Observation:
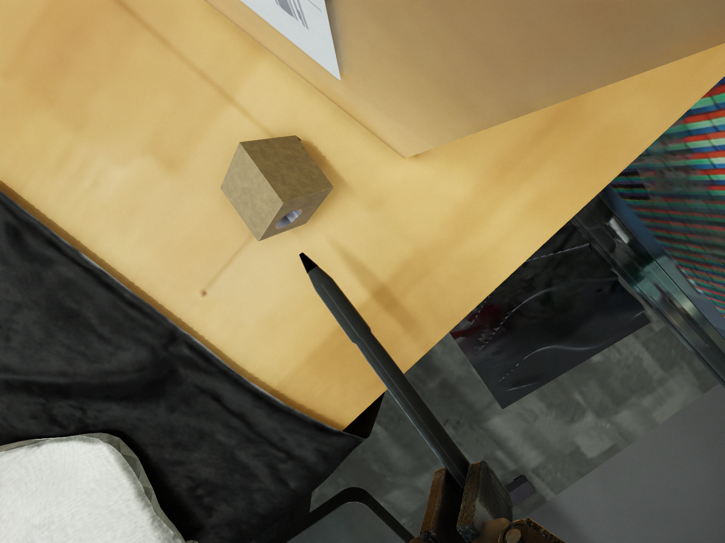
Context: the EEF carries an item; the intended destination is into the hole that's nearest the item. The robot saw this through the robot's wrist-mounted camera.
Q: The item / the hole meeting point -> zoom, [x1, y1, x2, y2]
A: [200, 190, 350, 340]
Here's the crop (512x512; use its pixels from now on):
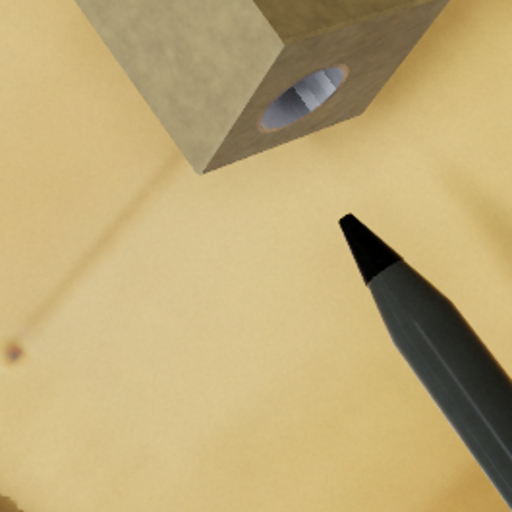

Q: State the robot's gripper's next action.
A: Shift the item 5.0 mm to the right and 2.7 mm further from the camera. Then guide it straight in.

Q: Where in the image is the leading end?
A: (344, 217)

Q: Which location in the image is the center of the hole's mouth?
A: (303, 98)

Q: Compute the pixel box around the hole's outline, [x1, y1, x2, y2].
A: [261, 67, 343, 128]

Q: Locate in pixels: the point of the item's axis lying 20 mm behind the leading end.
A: (429, 332)

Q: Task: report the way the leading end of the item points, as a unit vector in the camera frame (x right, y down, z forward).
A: [-0.60, -0.80, 0.07]

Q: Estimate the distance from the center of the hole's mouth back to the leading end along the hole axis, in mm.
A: 18.2

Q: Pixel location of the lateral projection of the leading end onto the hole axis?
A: (376, 200)

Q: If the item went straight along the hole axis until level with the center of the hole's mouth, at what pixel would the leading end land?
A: (270, 113)
